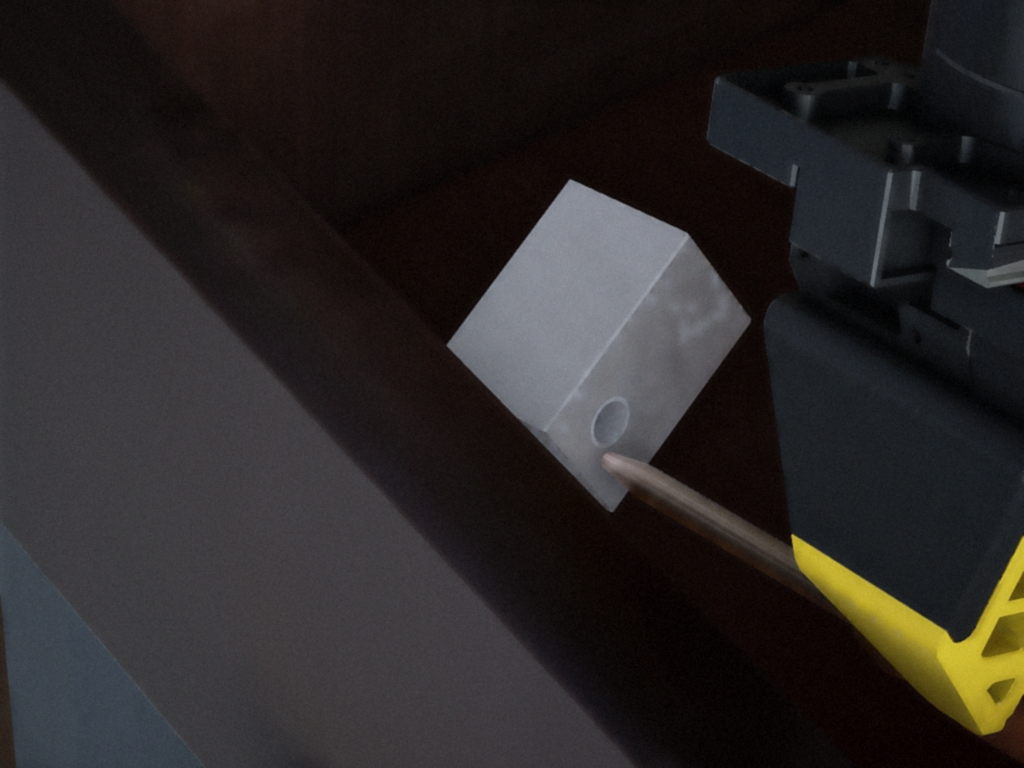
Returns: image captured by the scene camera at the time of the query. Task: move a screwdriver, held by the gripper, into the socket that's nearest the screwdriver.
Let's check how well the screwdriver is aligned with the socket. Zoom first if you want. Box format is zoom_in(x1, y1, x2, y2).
zoom_in(570, 340, 800, 570)
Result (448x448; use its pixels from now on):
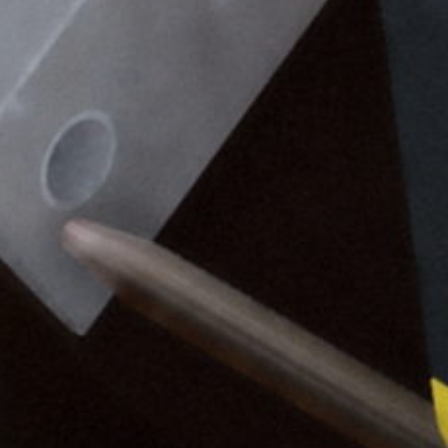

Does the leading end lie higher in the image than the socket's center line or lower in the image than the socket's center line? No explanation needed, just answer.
Lower

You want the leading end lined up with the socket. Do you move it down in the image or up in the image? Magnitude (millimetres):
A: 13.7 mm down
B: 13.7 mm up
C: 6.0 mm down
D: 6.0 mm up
D

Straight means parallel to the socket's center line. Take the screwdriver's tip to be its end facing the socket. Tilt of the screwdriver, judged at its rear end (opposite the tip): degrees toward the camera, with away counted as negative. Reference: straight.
8.2°

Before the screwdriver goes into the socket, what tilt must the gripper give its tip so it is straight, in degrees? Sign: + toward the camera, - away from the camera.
+8.2°

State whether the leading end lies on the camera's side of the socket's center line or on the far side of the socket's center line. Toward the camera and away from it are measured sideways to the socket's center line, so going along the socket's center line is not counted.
Far side

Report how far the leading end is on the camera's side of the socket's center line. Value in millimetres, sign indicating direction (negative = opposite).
-2.1

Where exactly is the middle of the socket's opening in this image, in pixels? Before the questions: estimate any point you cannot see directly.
[78, 160]

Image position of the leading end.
[74, 233]

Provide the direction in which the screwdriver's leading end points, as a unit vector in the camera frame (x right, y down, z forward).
[-0.59, -0.34, 0.73]

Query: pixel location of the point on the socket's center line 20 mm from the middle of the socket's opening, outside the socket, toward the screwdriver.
[240, 242]

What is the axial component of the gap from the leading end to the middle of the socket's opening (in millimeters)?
1.7

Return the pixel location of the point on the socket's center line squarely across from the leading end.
[92, 167]

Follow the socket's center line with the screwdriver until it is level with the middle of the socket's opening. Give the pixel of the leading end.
[60, 226]

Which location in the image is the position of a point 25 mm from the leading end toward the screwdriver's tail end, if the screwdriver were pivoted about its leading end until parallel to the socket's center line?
[277, 338]
